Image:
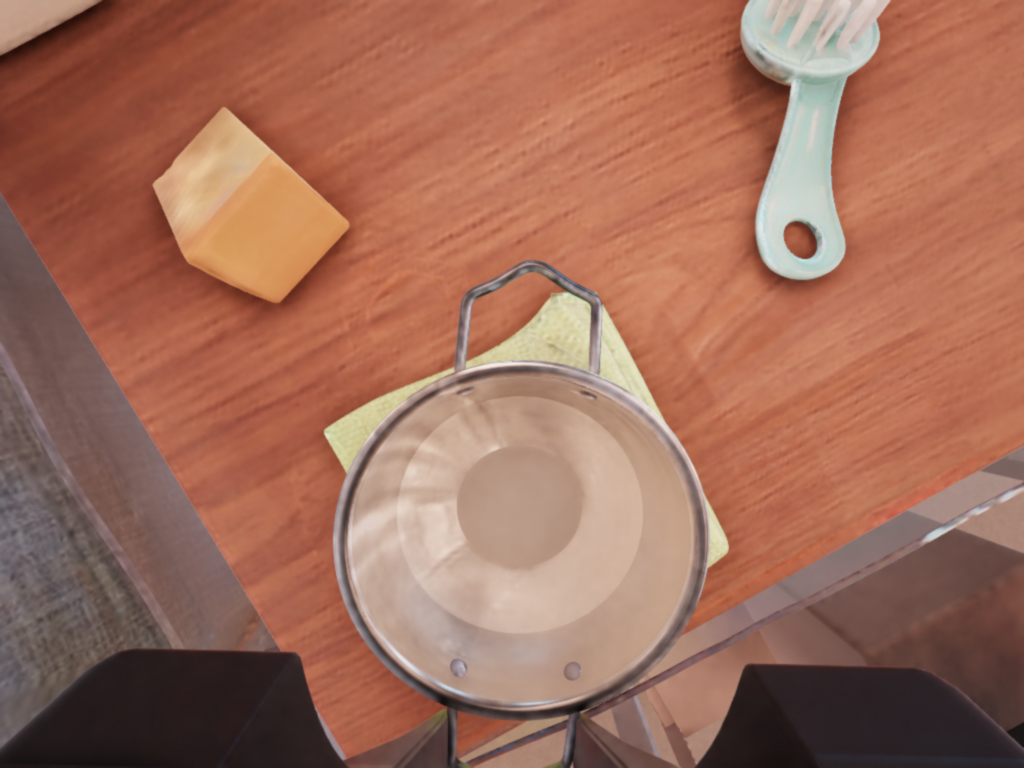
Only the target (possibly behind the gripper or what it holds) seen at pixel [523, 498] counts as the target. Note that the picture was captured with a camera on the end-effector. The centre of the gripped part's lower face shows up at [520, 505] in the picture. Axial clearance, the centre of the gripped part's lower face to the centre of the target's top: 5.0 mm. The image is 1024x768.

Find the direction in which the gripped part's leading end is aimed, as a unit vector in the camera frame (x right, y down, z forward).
[-0.01, -0.11, 0.99]
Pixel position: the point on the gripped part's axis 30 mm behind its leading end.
[524, 550]
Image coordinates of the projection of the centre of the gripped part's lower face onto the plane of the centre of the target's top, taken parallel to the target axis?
[520, 501]
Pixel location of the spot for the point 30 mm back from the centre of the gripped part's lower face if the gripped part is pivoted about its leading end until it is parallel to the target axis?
[523, 543]
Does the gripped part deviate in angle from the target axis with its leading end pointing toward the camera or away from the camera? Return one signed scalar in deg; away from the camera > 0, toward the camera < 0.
-3
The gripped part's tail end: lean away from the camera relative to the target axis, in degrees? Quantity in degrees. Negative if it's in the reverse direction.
3
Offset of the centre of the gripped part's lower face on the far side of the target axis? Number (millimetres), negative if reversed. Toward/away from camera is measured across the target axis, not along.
0.6
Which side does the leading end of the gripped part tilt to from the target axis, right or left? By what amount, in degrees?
0°
